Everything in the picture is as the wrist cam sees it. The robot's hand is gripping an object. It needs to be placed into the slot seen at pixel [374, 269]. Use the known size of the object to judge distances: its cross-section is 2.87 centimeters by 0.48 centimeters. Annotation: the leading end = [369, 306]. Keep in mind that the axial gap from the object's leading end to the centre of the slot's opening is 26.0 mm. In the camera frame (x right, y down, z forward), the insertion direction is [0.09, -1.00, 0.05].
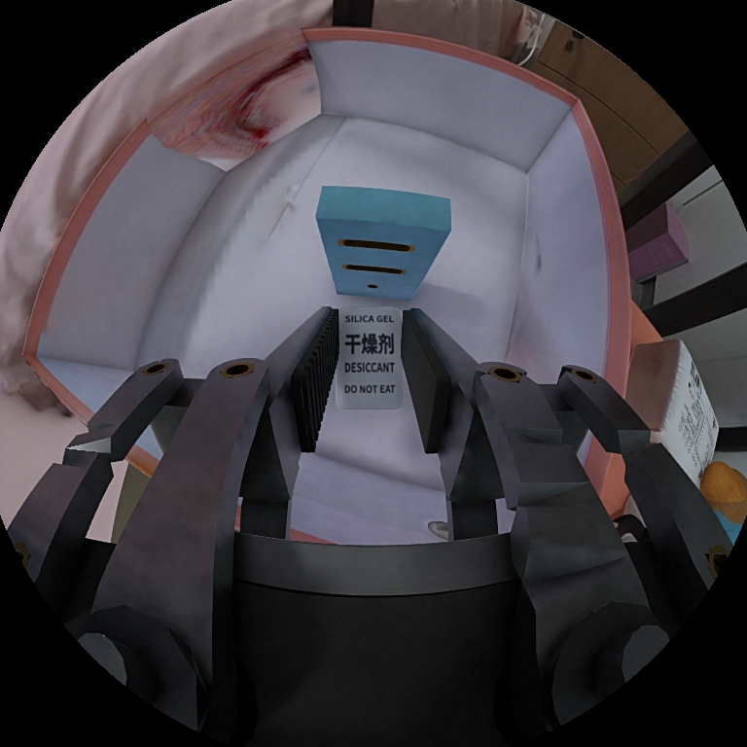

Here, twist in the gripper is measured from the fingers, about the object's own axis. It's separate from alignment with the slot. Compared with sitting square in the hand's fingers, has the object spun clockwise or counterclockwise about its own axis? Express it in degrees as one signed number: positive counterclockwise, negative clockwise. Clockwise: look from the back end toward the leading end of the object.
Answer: -1
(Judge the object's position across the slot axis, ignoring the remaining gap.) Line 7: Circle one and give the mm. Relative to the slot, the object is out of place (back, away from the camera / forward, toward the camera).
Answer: Forward, toward the camera, 17 mm
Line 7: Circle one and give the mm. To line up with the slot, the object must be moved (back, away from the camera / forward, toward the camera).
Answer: Back, away from the camera, 17 mm
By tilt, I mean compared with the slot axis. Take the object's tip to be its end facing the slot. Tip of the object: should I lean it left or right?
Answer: Right.
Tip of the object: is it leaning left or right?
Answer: Left.
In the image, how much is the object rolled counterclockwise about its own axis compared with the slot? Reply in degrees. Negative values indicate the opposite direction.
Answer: 0
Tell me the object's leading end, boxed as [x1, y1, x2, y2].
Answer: [339, 304, 398, 308]
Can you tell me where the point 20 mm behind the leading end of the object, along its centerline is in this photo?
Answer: [369, 350]
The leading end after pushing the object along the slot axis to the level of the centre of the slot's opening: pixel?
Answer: [374, 254]
